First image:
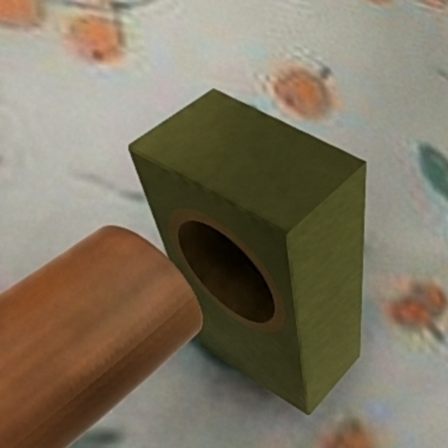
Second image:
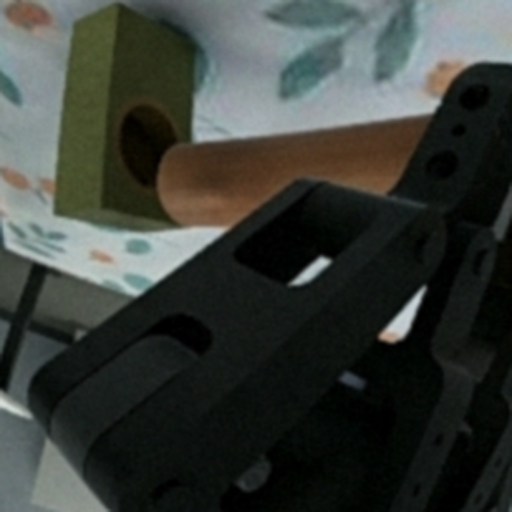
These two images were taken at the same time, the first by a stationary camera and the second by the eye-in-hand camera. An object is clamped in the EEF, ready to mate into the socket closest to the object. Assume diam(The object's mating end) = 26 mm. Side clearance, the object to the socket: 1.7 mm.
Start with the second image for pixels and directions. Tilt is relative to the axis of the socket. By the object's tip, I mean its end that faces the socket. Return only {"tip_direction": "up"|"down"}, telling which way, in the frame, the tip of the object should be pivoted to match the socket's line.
{"tip_direction": "down"}

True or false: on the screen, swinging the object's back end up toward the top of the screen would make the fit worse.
False

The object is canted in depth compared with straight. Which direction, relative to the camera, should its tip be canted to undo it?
Toward the camera

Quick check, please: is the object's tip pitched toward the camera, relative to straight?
No

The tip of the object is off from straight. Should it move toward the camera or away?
toward

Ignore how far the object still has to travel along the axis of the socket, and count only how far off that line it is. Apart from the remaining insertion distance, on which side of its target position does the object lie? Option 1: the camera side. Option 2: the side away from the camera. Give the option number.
1

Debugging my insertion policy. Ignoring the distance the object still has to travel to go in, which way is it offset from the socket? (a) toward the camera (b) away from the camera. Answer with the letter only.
a

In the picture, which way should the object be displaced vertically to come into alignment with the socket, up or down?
Up

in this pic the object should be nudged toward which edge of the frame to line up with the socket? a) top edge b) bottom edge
a
